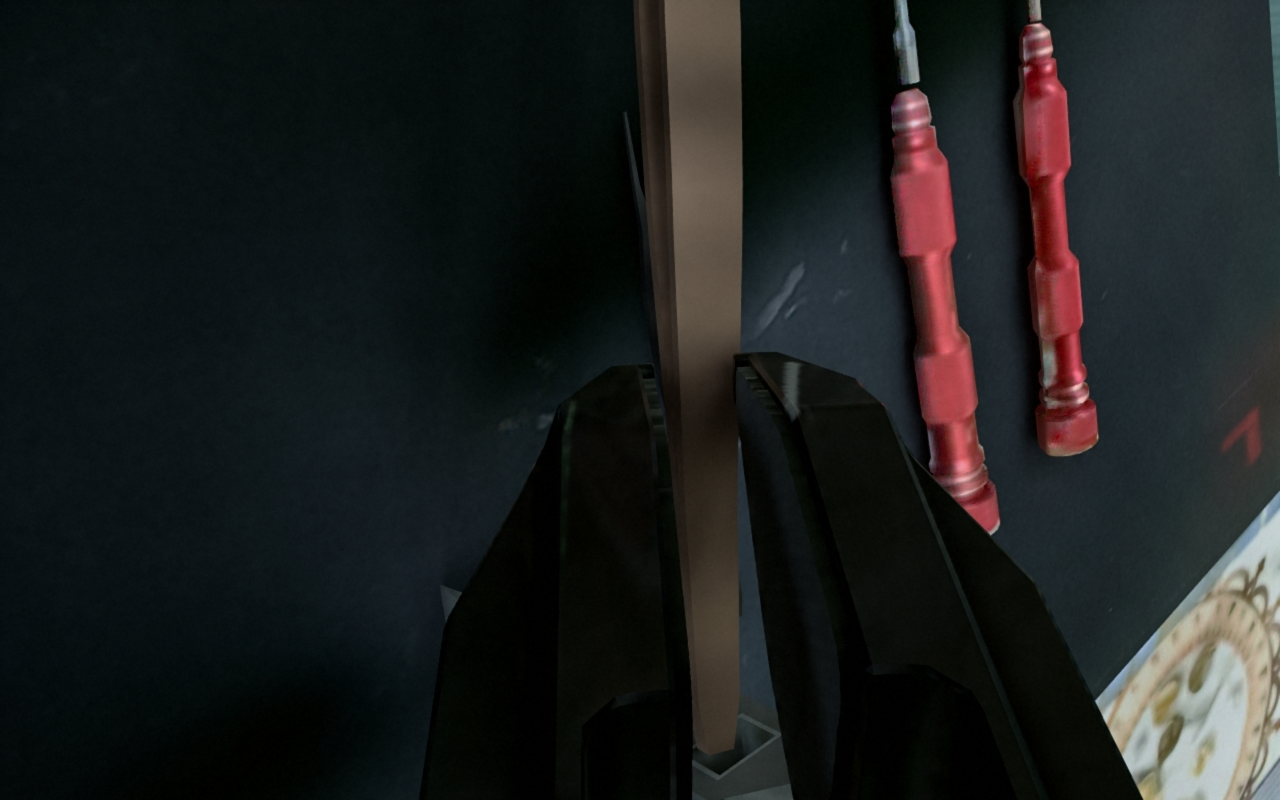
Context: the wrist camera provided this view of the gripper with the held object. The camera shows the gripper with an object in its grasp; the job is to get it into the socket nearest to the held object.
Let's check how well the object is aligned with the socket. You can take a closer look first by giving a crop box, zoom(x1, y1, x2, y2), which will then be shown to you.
zoom(530, 410, 920, 800)
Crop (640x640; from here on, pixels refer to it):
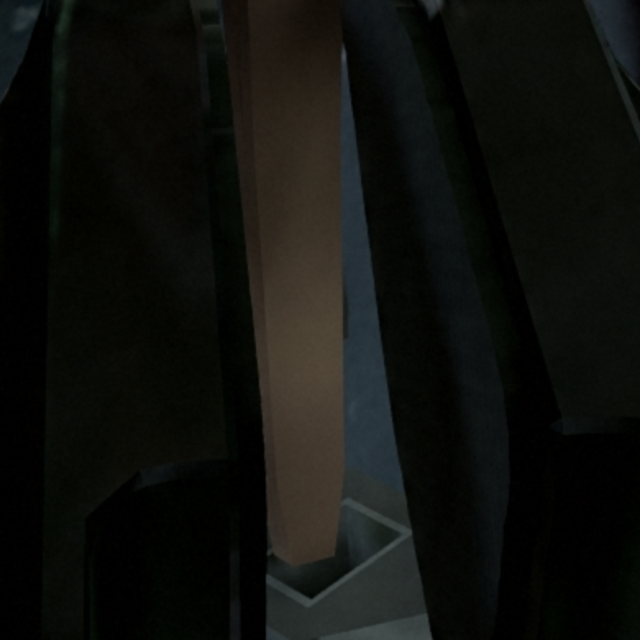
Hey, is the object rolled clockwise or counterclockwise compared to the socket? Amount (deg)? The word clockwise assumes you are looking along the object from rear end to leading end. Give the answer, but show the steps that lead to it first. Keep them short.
Across its leading end, its midline runs from [280, 561] to [328, 549]
Matched to the socket, that would run from [284, 563] to [323, 547]
So it's rolled about 13° clockwise
Answer: 13° clockwise
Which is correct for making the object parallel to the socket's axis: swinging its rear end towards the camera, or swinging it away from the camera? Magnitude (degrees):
14° towards
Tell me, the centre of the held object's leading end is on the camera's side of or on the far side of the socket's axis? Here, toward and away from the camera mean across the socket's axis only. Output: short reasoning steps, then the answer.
Leading end at [304, 555], socket at [329, 550]
Gap along the axis ≈ 1.3 mm
Pushed straight in, it lands at [305, 572]
Its miss has a component of 20.8 px towards the camera
Scale that way ≈ 9.35 px/mm
Offset = 20.8 / 9.35 = 2.2 mm
Answer: Camera's side
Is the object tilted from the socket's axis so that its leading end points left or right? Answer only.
Left
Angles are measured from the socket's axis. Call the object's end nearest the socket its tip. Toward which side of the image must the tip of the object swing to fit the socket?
Right
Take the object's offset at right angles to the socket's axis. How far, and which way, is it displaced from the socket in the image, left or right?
1.7 mm left
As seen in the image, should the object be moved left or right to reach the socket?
Right
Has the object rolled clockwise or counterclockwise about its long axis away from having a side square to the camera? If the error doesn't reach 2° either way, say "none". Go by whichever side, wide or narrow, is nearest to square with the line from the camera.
Counterclockwise
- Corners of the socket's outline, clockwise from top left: [253, 565], [345, 504], [403, 534], [311, 599]
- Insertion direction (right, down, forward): [0.09, 0.95, 0.29]
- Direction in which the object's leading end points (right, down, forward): [0.04, 1.00, 0.04]
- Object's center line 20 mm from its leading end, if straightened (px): [282, 282]
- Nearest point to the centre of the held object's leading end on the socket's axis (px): [327, 533]
